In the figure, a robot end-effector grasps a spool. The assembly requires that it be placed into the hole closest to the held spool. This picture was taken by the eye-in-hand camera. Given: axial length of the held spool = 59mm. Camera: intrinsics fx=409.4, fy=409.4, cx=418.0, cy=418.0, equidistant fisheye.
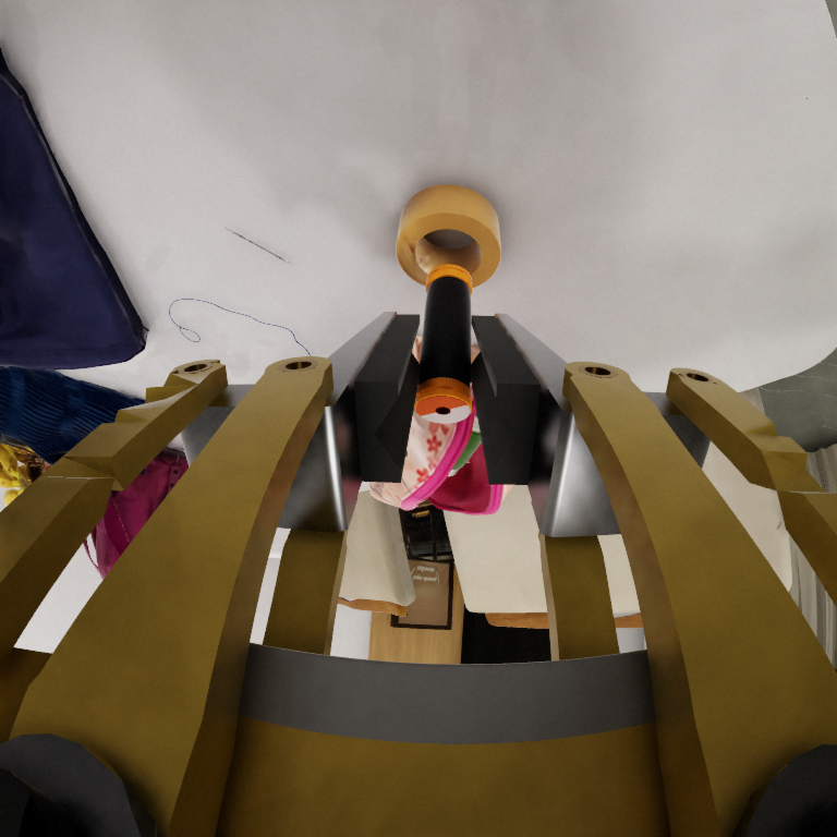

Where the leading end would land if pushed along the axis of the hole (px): (450, 256)
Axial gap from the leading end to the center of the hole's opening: 14.1 mm
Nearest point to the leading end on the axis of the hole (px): (447, 279)
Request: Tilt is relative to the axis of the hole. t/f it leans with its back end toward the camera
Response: true
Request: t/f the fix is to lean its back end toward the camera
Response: false
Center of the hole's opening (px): (448, 255)
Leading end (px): (449, 280)
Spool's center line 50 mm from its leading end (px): (444, 387)
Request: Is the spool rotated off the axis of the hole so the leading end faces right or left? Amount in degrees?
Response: 0°
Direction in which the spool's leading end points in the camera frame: [0.08, -0.88, 0.48]
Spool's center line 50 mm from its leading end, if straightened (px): (444, 392)
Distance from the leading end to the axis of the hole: 0.8 mm
